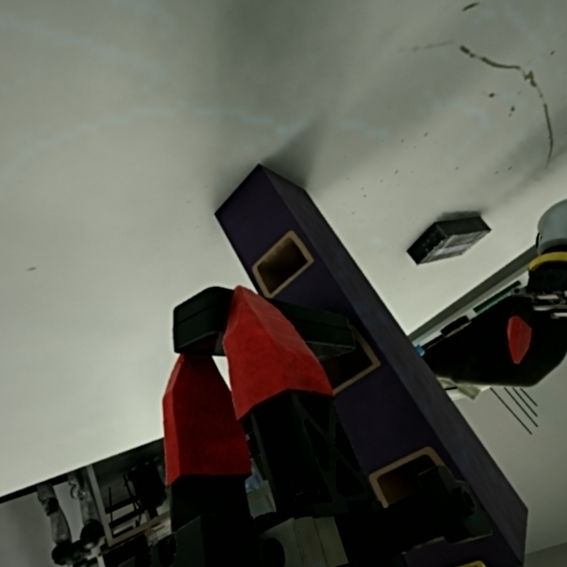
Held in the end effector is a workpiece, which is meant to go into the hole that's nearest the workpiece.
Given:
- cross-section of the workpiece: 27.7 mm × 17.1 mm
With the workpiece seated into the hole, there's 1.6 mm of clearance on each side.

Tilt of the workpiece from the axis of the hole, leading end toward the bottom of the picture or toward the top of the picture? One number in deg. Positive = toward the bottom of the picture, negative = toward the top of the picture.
7.1

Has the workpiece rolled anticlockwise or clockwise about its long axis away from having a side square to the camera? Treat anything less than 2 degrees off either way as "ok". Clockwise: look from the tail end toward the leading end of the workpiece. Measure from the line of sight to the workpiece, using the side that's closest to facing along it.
anticlockwise

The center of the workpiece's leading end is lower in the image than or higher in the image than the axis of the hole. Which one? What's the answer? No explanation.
higher

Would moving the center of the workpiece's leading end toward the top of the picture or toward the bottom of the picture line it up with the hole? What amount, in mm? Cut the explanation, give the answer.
12 mm down

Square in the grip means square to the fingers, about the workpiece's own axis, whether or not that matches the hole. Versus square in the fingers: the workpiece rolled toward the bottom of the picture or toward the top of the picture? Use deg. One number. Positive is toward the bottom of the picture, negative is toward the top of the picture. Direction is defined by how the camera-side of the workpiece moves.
17.2

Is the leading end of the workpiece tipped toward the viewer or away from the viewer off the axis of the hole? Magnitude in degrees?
6.5 degrees toward

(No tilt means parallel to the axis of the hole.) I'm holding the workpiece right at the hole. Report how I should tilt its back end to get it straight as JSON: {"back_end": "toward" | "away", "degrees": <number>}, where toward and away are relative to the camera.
{"back_end": "toward", "degrees": 6.5}

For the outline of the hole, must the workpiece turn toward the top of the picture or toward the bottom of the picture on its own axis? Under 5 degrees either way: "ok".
up

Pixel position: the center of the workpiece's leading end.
(333, 340)

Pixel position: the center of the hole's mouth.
(338, 362)

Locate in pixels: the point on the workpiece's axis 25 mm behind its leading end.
(303, 335)

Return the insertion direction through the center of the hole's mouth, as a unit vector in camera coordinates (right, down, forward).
[0.58, 0.06, 0.81]

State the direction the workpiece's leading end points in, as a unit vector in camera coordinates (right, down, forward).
[0.67, 0.16, 0.72]

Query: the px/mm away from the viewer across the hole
1.8

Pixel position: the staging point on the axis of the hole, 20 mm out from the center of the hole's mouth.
(319, 365)

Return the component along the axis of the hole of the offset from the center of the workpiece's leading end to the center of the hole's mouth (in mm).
4

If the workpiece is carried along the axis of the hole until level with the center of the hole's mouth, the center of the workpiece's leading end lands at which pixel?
(336, 339)
